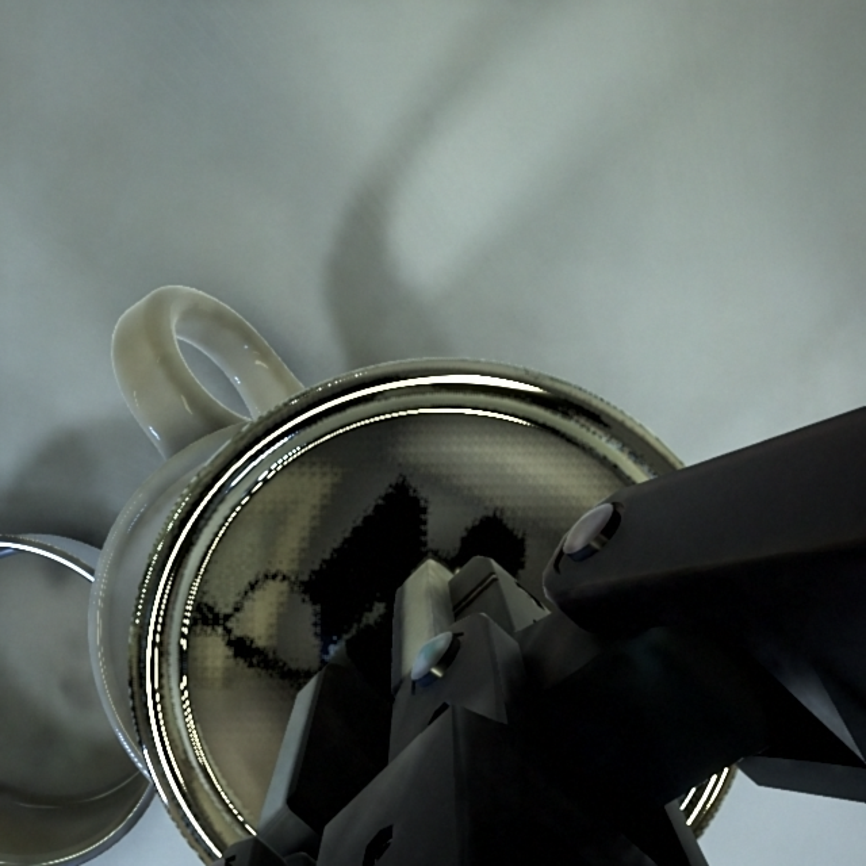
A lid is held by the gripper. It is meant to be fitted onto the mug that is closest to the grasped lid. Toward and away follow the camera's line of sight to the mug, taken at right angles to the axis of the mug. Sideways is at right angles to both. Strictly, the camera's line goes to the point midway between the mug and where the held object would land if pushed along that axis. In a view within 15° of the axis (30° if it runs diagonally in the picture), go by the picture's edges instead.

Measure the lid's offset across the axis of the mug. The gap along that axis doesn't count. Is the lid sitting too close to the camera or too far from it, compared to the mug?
Too close
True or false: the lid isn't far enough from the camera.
True
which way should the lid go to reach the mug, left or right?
left
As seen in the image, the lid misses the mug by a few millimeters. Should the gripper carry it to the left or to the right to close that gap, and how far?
To the left, 23.4 mm
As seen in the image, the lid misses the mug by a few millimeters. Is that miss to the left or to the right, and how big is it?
To the right, 23.4 mm
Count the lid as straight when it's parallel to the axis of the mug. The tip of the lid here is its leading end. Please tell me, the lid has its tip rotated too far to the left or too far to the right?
Too far to the left.
